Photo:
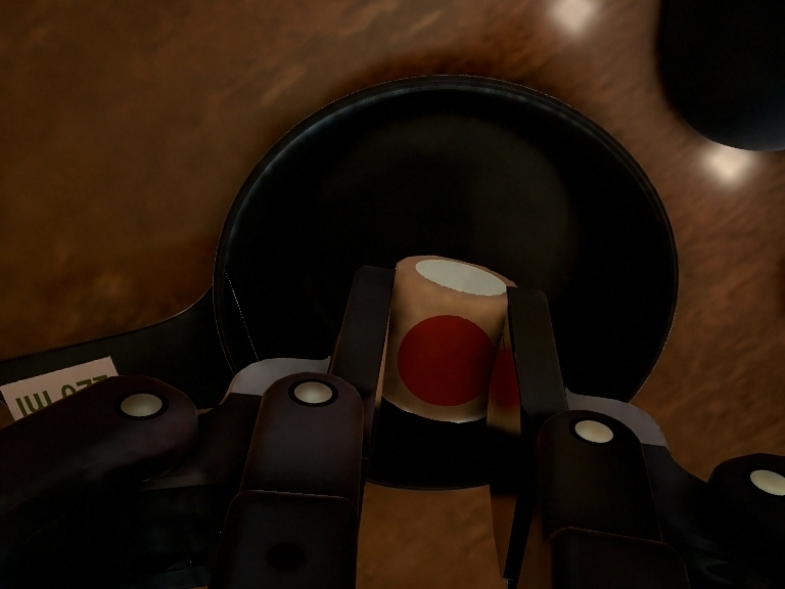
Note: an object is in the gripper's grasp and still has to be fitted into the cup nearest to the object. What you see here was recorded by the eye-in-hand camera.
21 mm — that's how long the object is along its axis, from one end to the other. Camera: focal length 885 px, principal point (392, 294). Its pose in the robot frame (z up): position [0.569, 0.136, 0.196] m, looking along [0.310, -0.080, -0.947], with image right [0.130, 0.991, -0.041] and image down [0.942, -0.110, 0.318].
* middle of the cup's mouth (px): (443, 298)
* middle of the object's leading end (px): (445, 314)
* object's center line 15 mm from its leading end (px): (446, 345)
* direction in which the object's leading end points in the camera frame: [0.04, -0.31, 0.95]

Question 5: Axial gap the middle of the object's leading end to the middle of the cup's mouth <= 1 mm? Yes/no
no
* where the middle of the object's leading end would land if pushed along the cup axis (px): (444, 294)

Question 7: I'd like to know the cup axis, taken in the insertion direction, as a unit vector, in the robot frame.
[0.00, 0.00, -1.00]

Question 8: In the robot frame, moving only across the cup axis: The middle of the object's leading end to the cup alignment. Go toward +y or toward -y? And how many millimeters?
0.2 mm -y

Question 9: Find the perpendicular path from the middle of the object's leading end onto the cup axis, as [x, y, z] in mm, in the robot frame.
[0.7, -0.2, 0.0]

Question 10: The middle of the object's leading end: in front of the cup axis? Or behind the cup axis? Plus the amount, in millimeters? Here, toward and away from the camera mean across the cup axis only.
0.7 mm in front

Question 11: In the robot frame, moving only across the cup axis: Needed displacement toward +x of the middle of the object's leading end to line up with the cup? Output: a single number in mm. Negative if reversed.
0.7
